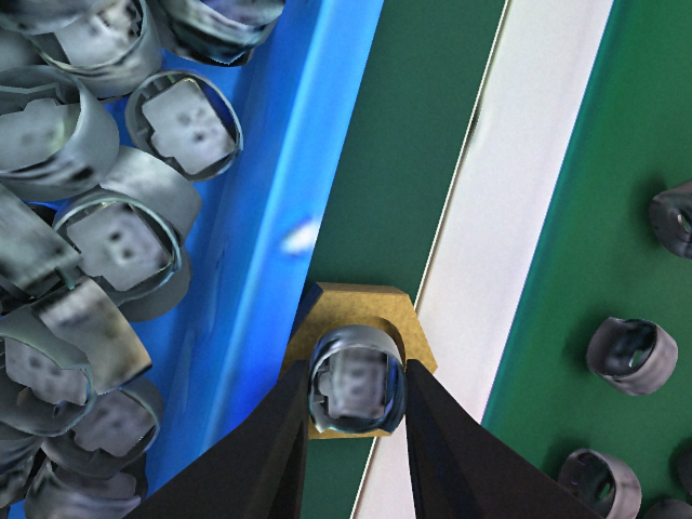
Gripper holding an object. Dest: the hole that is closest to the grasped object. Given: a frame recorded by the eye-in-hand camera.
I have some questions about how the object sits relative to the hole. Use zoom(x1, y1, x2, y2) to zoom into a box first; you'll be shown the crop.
zoom(200, 279, 440, 519)
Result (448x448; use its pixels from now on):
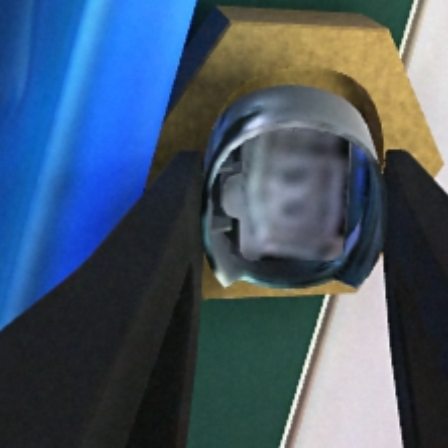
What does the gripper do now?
Swing the object's back end 12.0° right and 5.1° up in the image, pivoting on its leading end. Shift the object 4.6 mm right and 3.6 mm down in the image. Then push it straight in.
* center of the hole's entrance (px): (297, 164)
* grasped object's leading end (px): (289, 173)
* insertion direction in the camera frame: [-0.25, -0.14, 0.96]
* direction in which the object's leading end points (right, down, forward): [-0.04, -0.23, 0.97]
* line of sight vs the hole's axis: 26.9°
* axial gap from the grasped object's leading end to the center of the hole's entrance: 11.6 mm
